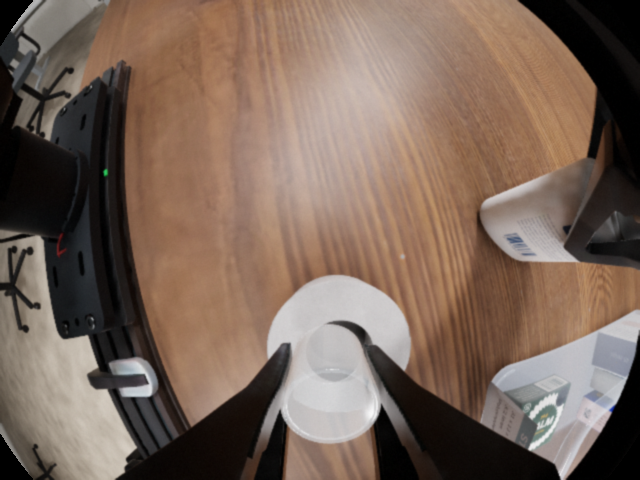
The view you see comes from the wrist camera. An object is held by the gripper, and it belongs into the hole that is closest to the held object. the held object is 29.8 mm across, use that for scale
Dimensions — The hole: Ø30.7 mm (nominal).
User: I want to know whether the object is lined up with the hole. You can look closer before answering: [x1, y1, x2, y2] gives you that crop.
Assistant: [240, 280, 410, 450]
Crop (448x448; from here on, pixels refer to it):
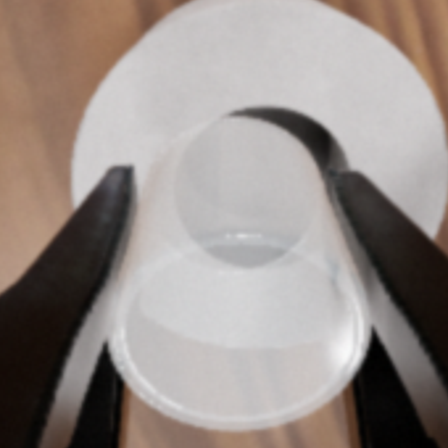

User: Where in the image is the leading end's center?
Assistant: x=233, y=199

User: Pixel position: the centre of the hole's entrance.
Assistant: x=263, y=191

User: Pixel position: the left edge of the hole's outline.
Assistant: x=174, y=198

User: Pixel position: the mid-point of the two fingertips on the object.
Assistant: x=233, y=199

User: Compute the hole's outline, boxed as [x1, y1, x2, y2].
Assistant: [174, 106, 351, 268]

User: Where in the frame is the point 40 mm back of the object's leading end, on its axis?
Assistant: x=239, y=335

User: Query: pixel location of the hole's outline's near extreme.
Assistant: x=255, y=106

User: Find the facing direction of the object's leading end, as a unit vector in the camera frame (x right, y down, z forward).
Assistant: [0.02, 0.03, 1.00]

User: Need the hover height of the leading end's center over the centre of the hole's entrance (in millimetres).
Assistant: 3.7 mm

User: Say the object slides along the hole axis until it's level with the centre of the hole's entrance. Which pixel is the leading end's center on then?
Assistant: x=233, y=191

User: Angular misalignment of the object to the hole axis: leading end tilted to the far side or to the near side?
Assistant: Near side
